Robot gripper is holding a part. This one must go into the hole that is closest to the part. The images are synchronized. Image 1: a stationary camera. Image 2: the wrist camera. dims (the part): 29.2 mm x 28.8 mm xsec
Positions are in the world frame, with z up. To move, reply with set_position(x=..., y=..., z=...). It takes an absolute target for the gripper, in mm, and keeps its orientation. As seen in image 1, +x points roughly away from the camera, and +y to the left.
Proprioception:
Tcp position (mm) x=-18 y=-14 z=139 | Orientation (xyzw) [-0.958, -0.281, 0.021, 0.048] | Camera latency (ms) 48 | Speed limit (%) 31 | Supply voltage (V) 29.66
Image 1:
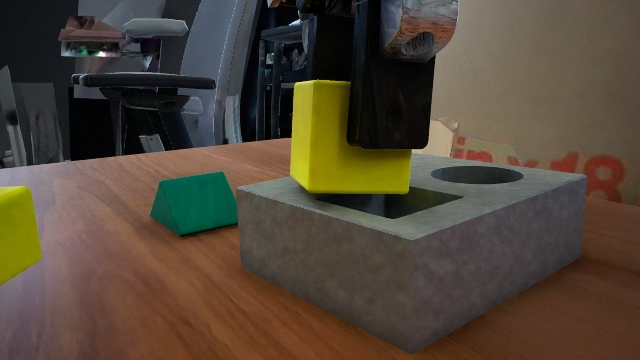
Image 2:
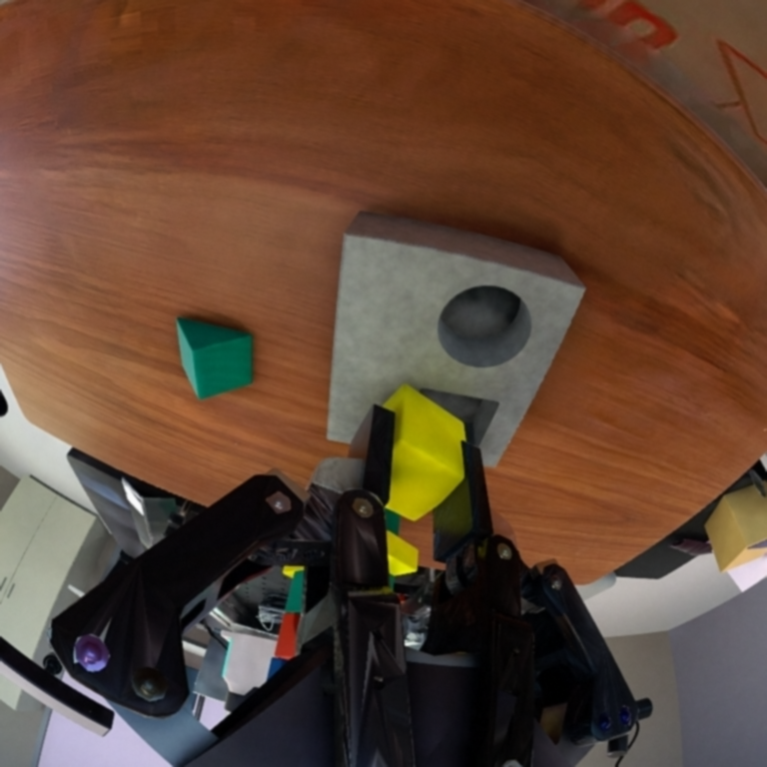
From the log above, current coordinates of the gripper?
x=-18 y=-14 z=139
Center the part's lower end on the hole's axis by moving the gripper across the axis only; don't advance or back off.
set_position(x=-25, y=-27, z=139)
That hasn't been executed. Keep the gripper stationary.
set_position(x=-18, y=-14, z=139)
